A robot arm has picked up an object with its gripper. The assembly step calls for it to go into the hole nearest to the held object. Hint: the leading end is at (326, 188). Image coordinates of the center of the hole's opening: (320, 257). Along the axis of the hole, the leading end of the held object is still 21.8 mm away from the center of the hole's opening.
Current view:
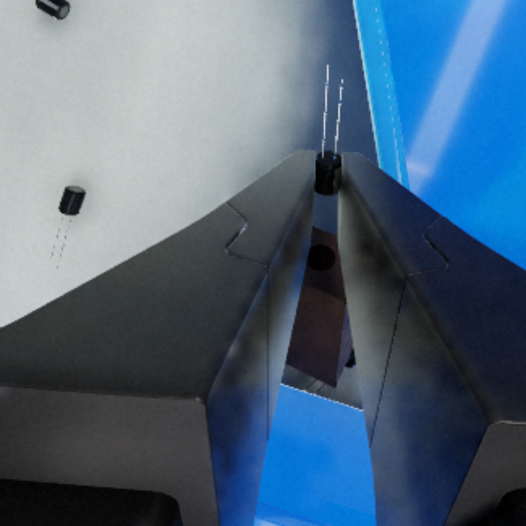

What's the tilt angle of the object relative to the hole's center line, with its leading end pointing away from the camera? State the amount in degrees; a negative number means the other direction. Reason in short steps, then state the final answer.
If it were straight, the object would be seen about 45° from end-on
It's seen about 52° from end-on
Its rear end leans 52 - 45 = 7° away from the camera, so its leading end points towards the camera
Answer: -7
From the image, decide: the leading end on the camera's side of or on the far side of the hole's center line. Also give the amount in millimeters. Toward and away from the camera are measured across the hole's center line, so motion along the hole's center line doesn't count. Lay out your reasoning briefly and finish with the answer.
Leading end at (326, 188), hole at (320, 257)
Gap along the axis ≈ 21.8 mm
Pushed straight in, it lands at (321, 252)
Its miss has a component of 5.1 px away from the camera
Scale that way ≈ 3.35 px/mm
Offset = 5.1 / 3.35 = 1.5 mm
Answer: Far side, 1.5 mm
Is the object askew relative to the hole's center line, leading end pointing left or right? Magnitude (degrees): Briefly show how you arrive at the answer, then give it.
Leading end at (326, 188)
20 mm back along its center line: (332, 106)
If it were straight, that would be at (331, 113)
The difference has a component of 0.8 px right
At about 5.22 px/mm, that's 0.8 / 5.22 = 0.2 mm
Its rear end leans asin(0.2 / 20) = 1° that way, so its leading end points left
Answer: Left, 1 deg
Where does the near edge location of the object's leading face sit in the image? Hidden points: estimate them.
(325, 197)
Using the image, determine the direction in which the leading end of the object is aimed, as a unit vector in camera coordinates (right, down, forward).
[-0.03, 0.84, 0.54]
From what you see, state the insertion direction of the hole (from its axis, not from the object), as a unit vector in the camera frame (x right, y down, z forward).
[-0.01, 0.77, 0.64]
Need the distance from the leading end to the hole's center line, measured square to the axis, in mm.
1.6 mm
